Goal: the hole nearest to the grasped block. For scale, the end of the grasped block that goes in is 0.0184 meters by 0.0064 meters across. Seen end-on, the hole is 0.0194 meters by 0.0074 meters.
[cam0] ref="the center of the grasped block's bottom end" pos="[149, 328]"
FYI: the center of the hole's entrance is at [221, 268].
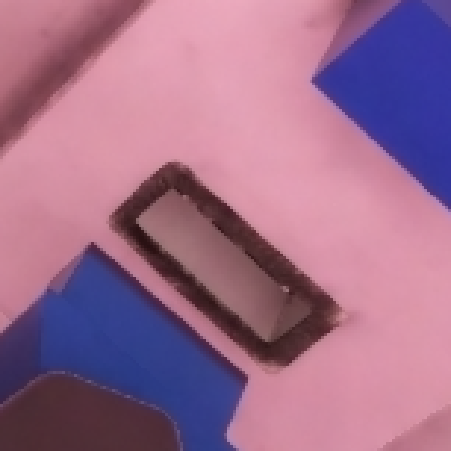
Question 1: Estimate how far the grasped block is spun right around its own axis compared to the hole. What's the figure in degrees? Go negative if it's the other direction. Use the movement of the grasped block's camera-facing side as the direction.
-1

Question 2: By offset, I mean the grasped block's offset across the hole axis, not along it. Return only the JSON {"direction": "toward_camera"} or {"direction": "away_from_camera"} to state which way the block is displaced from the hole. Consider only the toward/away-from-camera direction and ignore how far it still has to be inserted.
{"direction": "toward_camera"}

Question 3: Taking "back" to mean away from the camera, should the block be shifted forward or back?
back

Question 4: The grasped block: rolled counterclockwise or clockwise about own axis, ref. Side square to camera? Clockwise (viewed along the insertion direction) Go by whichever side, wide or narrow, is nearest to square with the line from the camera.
Clockwise

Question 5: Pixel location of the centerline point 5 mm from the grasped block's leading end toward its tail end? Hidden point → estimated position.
[132, 360]

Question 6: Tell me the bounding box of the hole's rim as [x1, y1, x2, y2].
[130, 183, 316, 350]

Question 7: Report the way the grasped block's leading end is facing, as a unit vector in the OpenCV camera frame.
[0.38, -0.47, 0.80]

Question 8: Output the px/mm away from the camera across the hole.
7.9

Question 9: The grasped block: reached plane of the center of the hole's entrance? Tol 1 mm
No

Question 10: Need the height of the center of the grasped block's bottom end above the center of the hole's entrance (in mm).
22

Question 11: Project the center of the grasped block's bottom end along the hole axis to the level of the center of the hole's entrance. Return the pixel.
[217, 205]
